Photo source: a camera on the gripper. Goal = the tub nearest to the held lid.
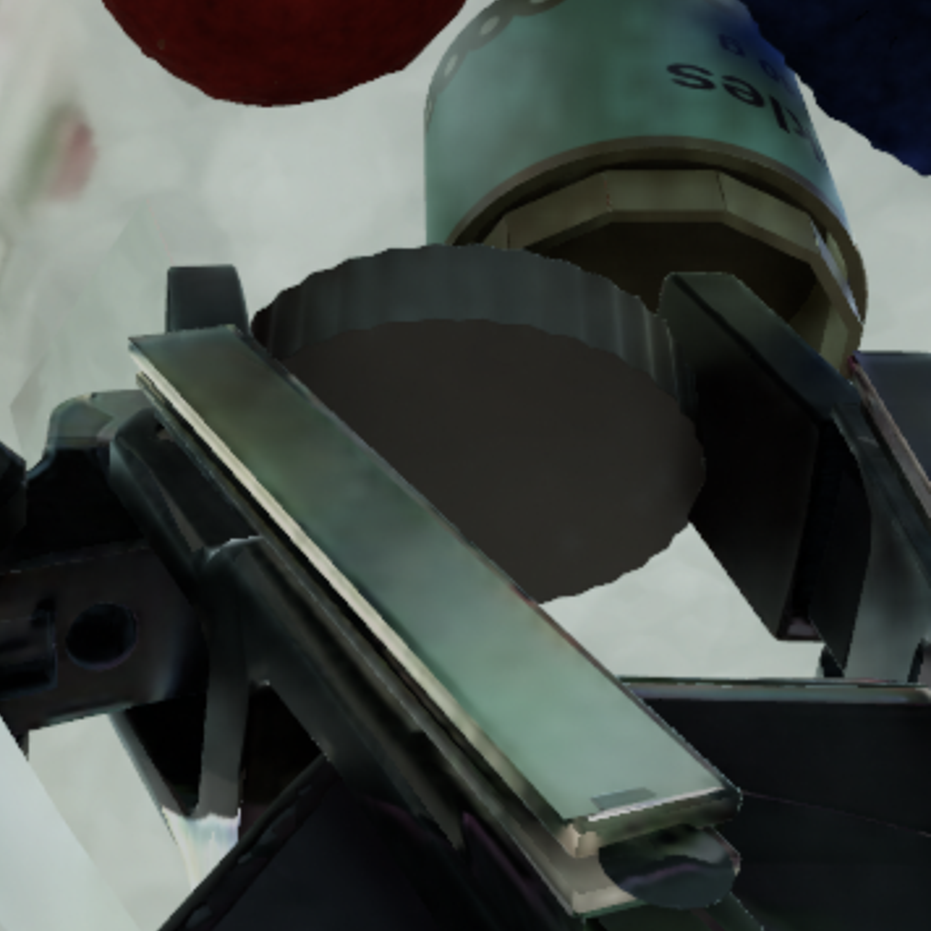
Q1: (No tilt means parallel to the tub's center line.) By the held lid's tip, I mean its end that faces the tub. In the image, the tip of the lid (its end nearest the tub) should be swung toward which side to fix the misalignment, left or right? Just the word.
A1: left
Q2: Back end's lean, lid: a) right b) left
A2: b
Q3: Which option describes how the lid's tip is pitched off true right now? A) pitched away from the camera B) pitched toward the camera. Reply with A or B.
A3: B
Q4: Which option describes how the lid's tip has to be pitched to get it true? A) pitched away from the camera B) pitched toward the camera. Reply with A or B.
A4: A
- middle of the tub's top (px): [647, 366]
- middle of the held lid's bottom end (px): [451, 405]
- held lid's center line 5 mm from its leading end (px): [451, 442]
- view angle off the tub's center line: 42.6 degrees
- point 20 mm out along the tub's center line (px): [671, 504]
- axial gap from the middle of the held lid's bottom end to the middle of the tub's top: 7.9 mm
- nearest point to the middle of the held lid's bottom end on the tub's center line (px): [656, 418]
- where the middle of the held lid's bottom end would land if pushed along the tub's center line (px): [450, 355]
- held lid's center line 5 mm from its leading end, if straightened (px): [452, 438]
